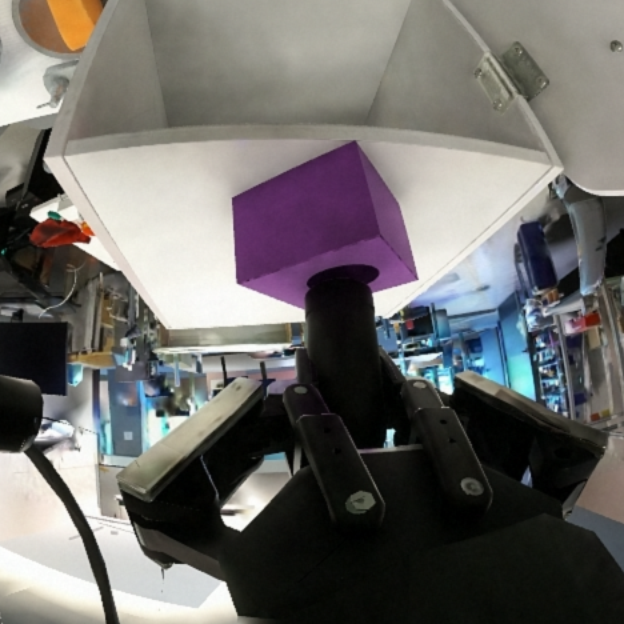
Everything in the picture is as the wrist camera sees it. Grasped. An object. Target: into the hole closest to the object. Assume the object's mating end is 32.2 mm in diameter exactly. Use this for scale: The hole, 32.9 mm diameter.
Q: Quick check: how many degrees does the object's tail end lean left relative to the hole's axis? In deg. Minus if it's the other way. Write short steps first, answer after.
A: Leading end at (338, 294)
50 mm back along its center line: (346, 399)
If it were straight, that would be at (352, 402)
The difference has a component of 5.0 px left
At about 2.35 px/mm, that's 5.0 / 2.35 = 2.1 mm
Its tail end leans asin(2.1 / 50) = 2° that way, so its leading end points right
So: 2

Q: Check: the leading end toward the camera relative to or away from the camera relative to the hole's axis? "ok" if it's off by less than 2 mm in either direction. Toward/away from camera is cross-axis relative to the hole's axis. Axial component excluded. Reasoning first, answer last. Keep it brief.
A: Leading end at (338, 294), hole at (343, 279)
Gap along the axis ≈ 3.2 mm
Pushed straight in, it lands at (337, 287)
Its miss has a component of 7.4 px away from the camera
Scale that way ≈ 0.73 px/mm
Offset = 7.4 / 0.73 = 10.1 mm
So: Away

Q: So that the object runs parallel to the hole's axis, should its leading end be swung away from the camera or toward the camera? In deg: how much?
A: Toward, 13°

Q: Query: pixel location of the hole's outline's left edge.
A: (306, 285)

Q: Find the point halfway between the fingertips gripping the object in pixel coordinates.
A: (337, 364)

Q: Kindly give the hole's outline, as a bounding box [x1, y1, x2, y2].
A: [306, 264, 379, 292]

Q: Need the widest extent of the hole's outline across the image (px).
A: 73 px

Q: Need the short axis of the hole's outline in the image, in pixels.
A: 25 px

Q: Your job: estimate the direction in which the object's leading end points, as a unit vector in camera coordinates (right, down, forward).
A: [0.02, -0.85, 0.52]
